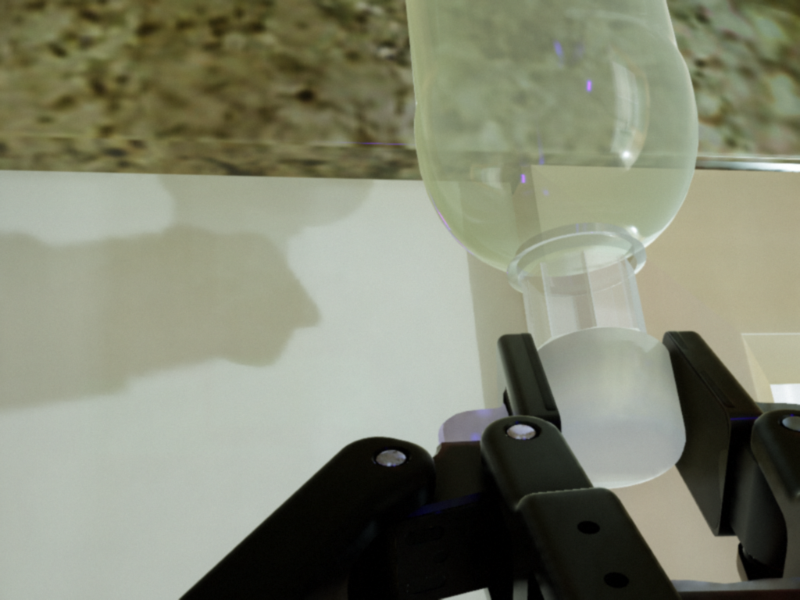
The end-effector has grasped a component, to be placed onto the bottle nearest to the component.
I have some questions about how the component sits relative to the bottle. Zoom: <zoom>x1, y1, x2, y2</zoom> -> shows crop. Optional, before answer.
<zoom>400, 300, 650, 550</zoom>
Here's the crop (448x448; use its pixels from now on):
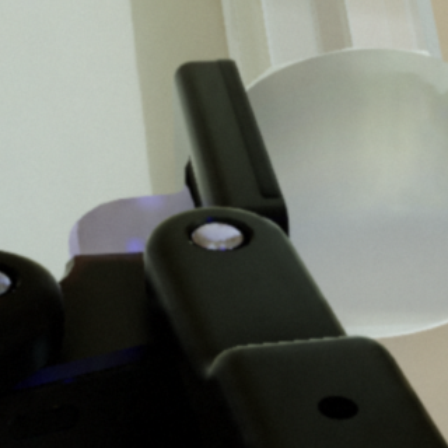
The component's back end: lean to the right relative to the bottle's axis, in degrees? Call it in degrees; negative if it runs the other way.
-1
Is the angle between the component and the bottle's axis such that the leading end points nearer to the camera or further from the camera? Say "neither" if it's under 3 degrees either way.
Further
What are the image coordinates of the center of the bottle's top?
(339, 85)
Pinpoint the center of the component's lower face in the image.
(352, 125)
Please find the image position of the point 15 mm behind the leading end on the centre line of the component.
(372, 247)
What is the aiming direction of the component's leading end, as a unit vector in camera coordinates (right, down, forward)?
[0.01, -0.78, 0.63]
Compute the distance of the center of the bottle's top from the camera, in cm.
17.5 cm
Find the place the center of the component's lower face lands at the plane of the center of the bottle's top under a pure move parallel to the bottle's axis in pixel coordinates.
(345, 84)
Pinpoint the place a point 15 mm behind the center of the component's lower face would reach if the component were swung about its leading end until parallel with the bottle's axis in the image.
(376, 261)
